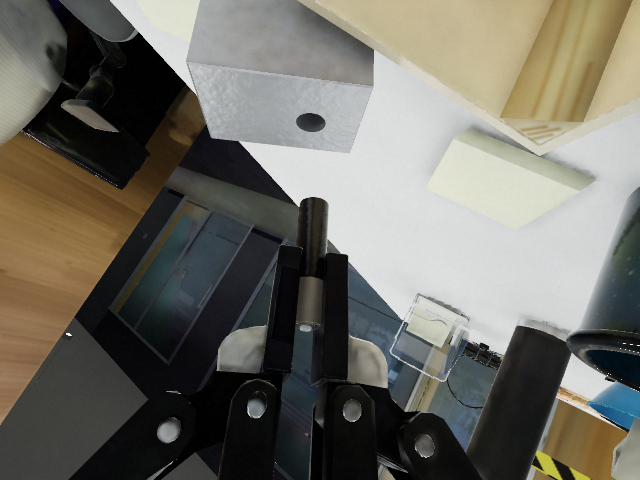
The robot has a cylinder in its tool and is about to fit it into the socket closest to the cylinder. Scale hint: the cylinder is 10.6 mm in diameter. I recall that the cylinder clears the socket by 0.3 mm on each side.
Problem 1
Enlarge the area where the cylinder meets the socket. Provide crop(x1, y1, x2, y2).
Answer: crop(200, 90, 510, 400)
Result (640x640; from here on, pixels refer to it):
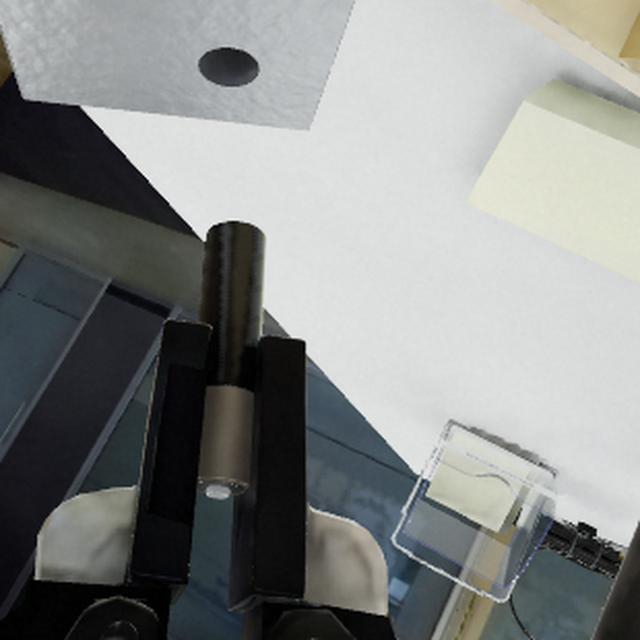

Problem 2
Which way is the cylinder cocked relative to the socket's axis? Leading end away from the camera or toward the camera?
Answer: Away

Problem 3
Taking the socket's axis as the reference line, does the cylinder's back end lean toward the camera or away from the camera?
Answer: Toward

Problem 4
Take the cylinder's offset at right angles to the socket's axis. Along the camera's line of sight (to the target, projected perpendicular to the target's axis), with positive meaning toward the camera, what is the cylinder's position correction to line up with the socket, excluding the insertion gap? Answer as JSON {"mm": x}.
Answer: {"mm": 3.6}

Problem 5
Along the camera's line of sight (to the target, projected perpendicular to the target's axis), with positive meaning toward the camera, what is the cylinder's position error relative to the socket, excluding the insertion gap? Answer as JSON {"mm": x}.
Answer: {"mm": -3.6}

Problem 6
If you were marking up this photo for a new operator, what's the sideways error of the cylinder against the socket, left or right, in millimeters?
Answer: Right, 3.5 mm

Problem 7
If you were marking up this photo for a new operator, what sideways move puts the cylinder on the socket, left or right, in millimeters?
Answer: Left, 3.5 mm
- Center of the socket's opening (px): (228, 68)
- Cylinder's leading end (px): (236, 236)
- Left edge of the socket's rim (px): (198, 65)
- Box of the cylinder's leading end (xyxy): [206, 219, 266, 252]
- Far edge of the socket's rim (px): (228, 86)
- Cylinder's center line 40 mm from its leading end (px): (219, 464)
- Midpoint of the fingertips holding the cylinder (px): (228, 355)
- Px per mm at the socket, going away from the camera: 3.5
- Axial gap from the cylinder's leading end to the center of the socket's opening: 32.0 mm
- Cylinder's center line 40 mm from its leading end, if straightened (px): (220, 471)
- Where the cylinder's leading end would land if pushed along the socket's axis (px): (246, 81)
